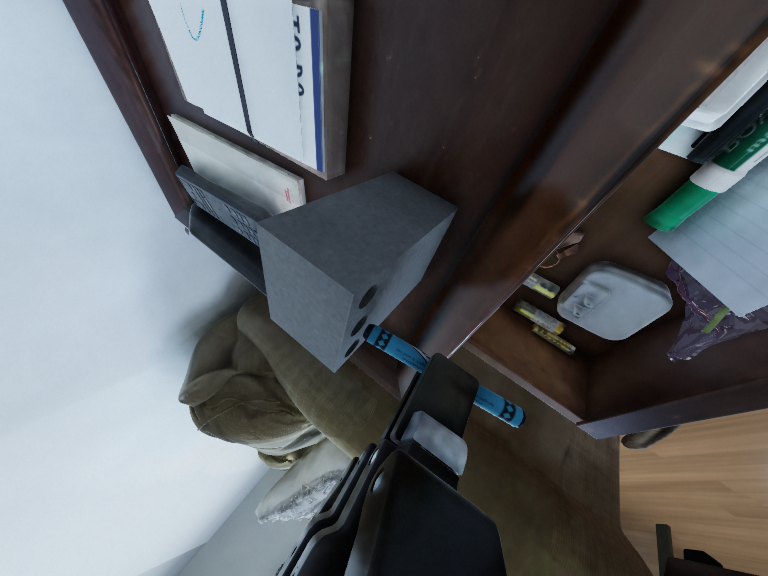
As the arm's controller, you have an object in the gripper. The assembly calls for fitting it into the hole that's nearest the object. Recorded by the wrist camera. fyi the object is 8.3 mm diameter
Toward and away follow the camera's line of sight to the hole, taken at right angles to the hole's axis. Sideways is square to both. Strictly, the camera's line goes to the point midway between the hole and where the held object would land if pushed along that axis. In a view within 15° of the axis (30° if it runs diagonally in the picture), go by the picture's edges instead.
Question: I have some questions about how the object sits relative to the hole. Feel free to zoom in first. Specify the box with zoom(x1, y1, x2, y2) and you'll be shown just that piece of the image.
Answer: zoom(330, 290, 430, 390)
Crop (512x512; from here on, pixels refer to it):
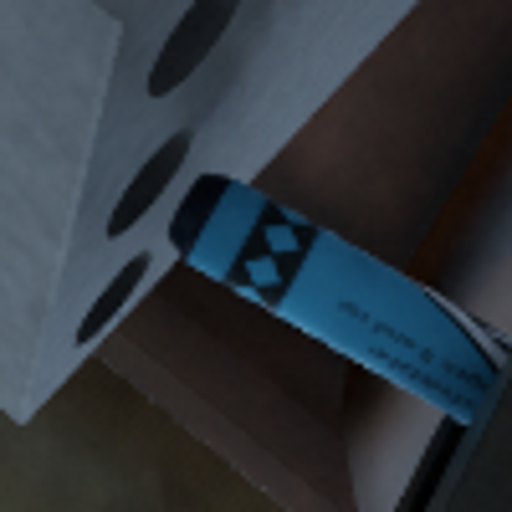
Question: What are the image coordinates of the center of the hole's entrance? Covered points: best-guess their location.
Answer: (150, 183)
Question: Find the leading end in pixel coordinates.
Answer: (179, 201)
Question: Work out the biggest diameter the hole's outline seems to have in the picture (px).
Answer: 138 px
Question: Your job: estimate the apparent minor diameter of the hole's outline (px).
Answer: 31 px
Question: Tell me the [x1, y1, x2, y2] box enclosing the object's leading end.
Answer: [158, 165, 200, 238]
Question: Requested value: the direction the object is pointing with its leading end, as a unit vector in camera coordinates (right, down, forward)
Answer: [-0.87, -0.49, 0.06]
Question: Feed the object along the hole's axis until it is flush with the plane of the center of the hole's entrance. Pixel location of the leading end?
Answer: (157, 184)
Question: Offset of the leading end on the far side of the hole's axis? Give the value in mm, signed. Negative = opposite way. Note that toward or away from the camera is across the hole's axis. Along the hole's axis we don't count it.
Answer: 2.3
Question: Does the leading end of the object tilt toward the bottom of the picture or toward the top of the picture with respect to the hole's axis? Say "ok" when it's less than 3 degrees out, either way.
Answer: Down
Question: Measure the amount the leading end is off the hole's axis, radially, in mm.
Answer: 2.3 mm
